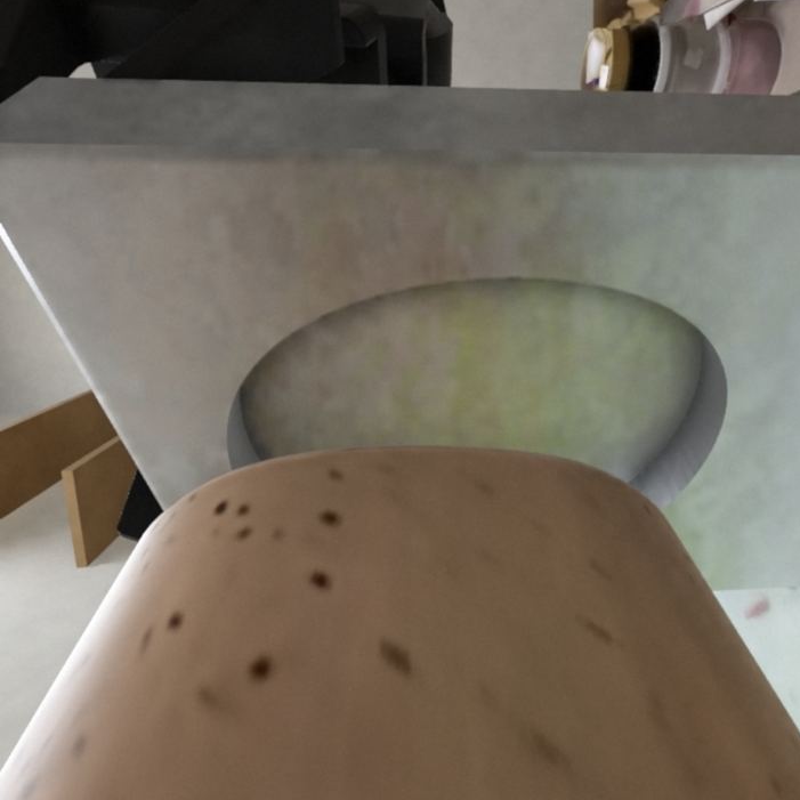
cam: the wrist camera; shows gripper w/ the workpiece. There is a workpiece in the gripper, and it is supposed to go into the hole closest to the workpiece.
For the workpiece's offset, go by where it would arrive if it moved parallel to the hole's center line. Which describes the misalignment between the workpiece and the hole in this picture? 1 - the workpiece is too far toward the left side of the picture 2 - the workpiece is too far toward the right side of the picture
1

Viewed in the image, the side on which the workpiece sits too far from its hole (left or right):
Left

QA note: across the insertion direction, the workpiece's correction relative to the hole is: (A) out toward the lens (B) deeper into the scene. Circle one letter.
A

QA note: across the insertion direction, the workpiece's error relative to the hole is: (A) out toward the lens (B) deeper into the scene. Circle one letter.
B

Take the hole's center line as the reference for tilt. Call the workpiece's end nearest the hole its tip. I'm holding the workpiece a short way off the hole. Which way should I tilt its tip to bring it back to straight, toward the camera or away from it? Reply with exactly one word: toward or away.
toward
